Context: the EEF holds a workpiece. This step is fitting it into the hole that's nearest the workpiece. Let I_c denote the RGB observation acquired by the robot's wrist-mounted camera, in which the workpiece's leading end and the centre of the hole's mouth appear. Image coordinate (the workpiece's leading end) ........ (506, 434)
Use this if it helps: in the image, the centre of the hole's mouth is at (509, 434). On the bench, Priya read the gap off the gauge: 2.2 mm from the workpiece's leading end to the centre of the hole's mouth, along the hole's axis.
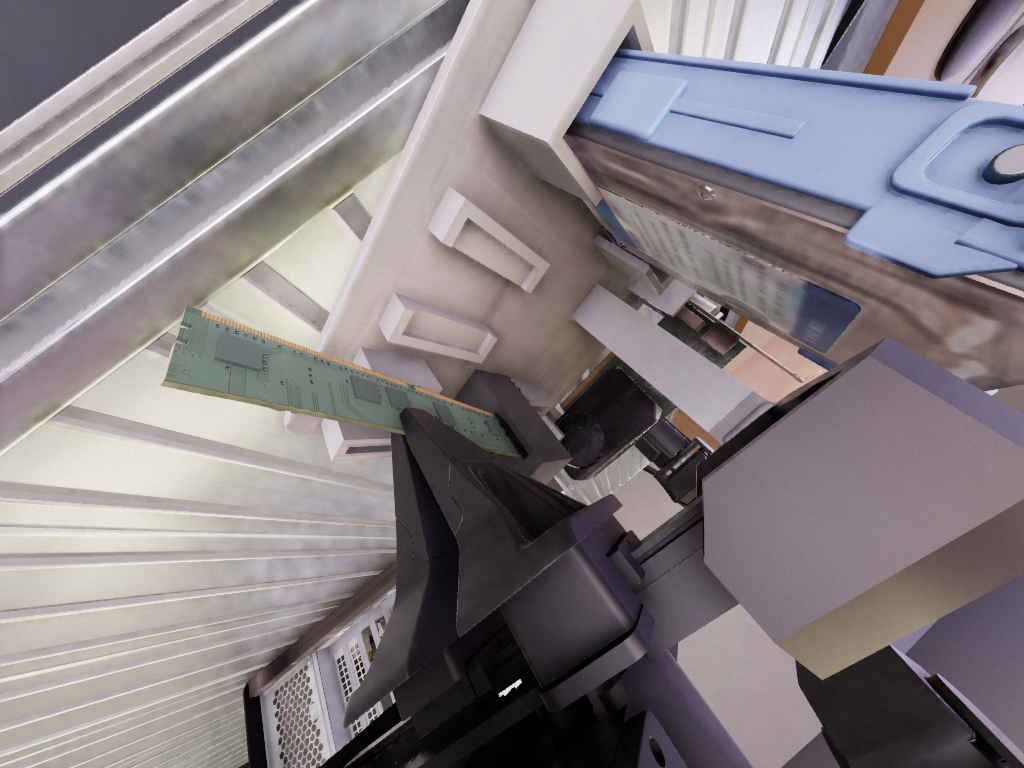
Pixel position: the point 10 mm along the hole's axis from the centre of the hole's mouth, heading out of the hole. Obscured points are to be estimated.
(498, 434)
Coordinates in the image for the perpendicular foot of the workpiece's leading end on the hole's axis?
(507, 434)
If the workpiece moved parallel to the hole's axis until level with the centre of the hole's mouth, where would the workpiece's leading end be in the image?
(509, 434)
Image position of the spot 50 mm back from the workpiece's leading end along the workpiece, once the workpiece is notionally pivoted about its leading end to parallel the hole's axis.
(435, 436)
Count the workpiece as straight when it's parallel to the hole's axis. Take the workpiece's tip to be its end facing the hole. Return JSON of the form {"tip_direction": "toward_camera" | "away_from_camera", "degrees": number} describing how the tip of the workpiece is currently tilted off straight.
{"tip_direction": "away_from_camera", "degrees": 3}
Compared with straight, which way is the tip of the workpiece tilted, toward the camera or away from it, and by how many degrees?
Away from the camera, 3°
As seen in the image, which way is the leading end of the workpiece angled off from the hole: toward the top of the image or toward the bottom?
bottom
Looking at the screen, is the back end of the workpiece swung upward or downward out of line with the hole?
upward
